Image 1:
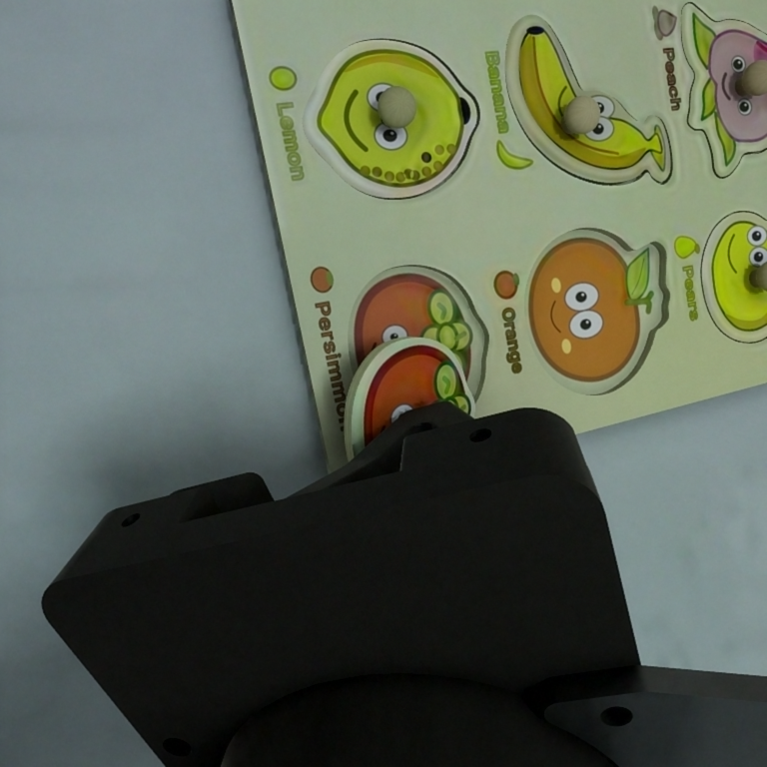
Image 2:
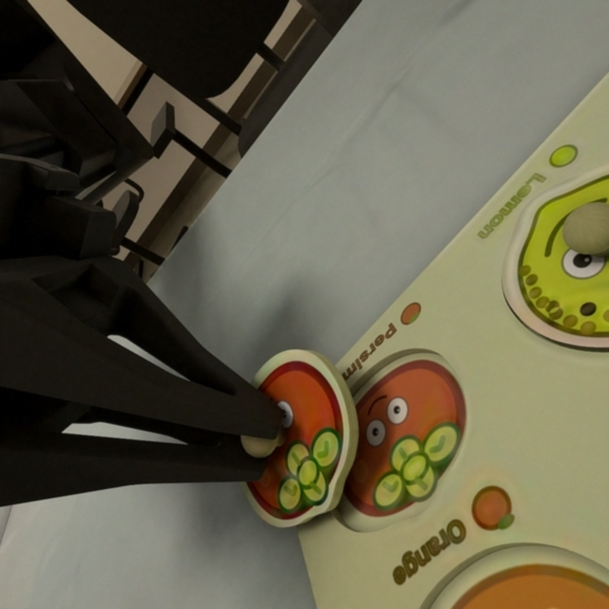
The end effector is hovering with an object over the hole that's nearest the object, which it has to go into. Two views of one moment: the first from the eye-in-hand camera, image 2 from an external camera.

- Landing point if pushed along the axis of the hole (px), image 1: (396, 419)
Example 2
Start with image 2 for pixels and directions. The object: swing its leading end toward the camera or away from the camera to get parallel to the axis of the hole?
Toward
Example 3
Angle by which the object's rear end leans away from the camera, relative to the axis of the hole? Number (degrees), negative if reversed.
-11
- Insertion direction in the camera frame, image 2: [0.74, 0.43, 0.51]
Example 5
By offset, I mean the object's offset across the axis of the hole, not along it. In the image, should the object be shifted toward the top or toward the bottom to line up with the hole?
Toward the top
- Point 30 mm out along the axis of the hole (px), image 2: (306, 398)
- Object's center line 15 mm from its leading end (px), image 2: (255, 440)
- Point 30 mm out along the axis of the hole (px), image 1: (454, 347)
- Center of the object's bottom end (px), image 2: (294, 436)
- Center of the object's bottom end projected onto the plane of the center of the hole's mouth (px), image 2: (326, 448)
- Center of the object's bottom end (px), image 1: (409, 423)
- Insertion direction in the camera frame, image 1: [-0.27, -0.04, 0.96]
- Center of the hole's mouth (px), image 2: (384, 434)
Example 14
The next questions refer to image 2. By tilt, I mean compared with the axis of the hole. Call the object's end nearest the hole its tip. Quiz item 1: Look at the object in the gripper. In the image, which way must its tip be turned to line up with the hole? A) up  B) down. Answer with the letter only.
B
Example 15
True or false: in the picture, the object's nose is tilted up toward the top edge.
True
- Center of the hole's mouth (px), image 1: (418, 349)
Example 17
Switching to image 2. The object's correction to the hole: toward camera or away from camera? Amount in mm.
Toward camera, 21.5 mm.
